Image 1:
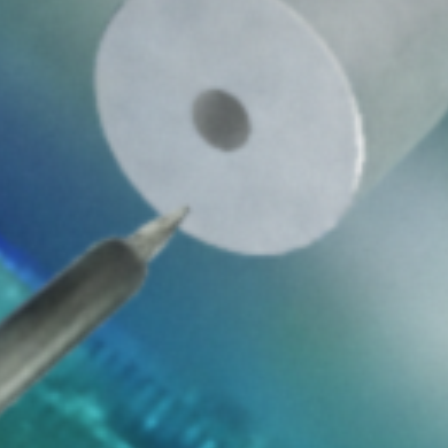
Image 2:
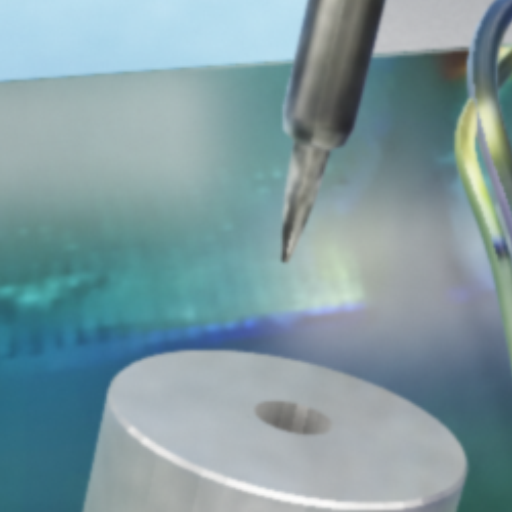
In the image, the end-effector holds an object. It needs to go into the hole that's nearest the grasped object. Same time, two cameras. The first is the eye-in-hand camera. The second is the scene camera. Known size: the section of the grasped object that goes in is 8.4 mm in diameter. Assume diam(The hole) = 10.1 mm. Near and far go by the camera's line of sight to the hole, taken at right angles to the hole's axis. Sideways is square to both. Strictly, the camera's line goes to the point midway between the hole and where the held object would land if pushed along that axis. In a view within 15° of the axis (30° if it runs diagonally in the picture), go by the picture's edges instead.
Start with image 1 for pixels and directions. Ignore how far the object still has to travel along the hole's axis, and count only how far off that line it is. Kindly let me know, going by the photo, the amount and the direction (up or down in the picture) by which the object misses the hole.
Down, 7 mm
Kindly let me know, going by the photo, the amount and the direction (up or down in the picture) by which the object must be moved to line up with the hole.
Up, 7 mm
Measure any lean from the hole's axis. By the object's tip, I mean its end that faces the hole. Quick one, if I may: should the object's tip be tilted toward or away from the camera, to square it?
Away
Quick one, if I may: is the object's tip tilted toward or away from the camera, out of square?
Toward
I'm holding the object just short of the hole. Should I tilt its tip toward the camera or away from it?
Away from the camera.
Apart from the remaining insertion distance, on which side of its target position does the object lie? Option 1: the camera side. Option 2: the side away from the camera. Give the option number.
1
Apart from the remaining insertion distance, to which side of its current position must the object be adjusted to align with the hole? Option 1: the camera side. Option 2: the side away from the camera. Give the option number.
2
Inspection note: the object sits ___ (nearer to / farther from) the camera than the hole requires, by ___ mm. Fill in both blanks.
Nearer to, 2 mm
